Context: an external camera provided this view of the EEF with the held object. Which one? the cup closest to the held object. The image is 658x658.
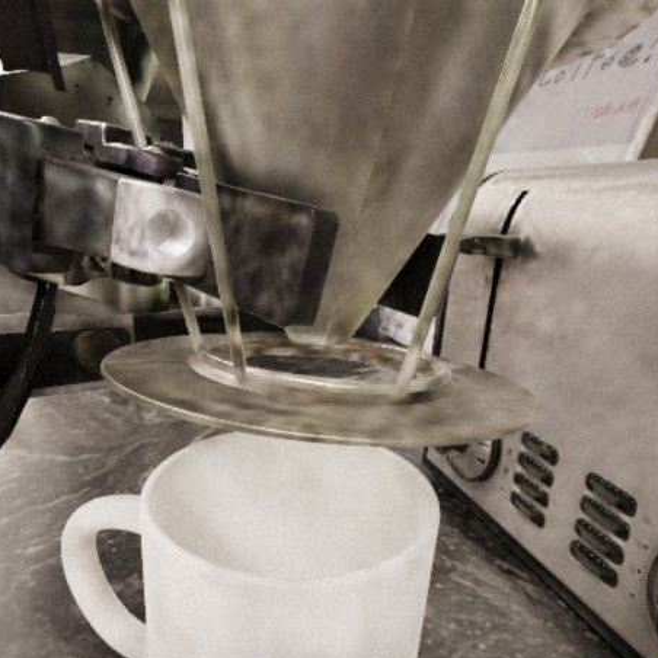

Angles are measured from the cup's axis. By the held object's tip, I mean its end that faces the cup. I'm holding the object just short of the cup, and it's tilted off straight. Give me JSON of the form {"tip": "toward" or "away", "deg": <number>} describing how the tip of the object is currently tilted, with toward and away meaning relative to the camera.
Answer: {"tip": "toward", "deg": 5.5}
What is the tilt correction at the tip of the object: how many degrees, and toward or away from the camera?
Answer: 5.5° away from the camera
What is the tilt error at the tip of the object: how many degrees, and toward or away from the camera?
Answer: 5.5° toward the camera
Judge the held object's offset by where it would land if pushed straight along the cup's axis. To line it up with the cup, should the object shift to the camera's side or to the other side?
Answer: the other side
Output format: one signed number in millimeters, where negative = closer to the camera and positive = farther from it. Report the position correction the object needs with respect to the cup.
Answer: 2.9
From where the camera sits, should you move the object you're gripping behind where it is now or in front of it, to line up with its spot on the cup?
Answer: Behind
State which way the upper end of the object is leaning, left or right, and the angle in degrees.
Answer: Right, 2.0 degrees
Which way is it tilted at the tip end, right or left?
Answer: left
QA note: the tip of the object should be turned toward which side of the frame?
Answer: Right
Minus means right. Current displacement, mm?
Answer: -5.9 mm
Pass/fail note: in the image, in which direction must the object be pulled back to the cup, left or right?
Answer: Left
